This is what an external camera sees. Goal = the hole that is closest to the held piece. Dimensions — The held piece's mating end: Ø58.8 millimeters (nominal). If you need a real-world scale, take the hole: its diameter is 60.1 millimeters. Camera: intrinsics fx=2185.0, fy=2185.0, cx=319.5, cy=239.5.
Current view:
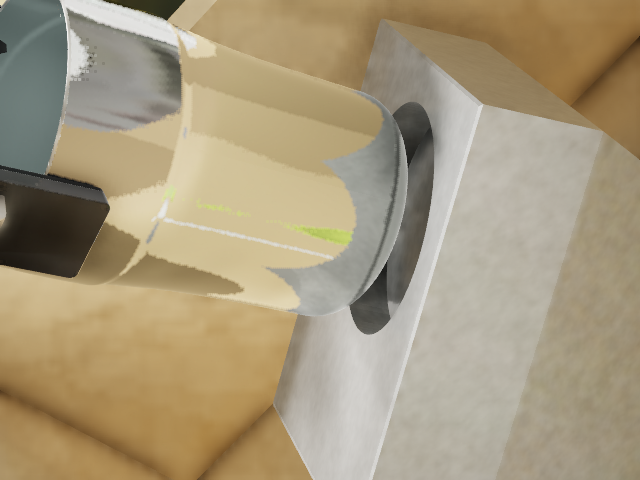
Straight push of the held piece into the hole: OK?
No. Swing the held piece's tail end 2° down in the image and 13° farther from the camera, pivoting on its leading end. Shift the held piece 8 mm closer to the camera. Then guide it straight in.
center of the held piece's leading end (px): [355, 209]
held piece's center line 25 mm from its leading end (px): [271, 188]
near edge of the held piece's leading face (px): [407, 221]
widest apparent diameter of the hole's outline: 237 px
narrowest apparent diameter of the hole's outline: 74 px
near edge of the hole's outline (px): [426, 225]
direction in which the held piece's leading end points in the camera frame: [0.85, 0.21, 0.49]
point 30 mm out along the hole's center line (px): [276, 194]
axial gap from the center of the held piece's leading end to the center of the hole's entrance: 7 mm
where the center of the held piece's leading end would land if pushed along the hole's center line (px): [379, 214]
